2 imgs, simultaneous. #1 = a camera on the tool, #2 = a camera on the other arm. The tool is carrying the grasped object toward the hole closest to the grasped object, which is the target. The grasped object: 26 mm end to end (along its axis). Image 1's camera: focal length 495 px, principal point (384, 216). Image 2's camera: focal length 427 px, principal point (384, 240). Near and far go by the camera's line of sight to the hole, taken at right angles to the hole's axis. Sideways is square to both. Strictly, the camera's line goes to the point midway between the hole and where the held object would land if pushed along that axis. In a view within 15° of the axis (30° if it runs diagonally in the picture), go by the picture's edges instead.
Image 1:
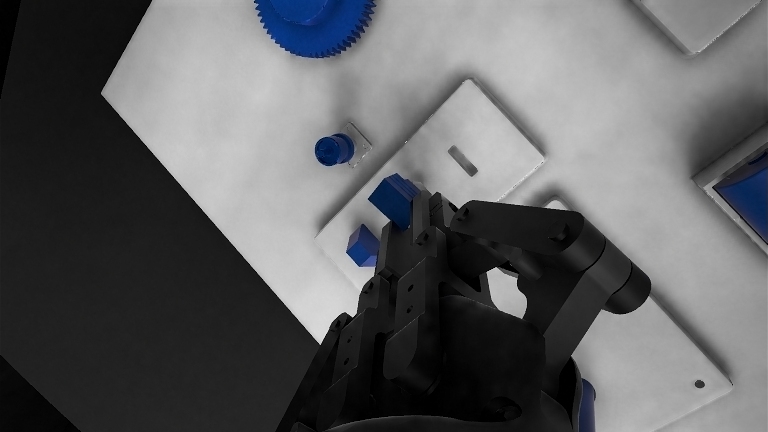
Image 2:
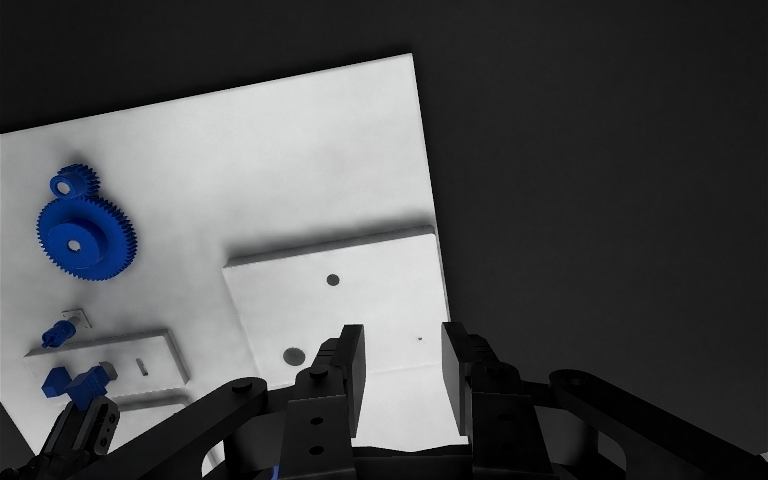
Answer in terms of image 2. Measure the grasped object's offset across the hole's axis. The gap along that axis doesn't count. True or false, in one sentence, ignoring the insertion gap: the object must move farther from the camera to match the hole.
True, it must move farther from the camera.
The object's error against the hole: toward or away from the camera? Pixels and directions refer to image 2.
Toward
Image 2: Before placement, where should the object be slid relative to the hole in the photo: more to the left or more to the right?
It should be slid more to the right.
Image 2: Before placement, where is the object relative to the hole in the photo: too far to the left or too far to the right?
It's too far to the left.
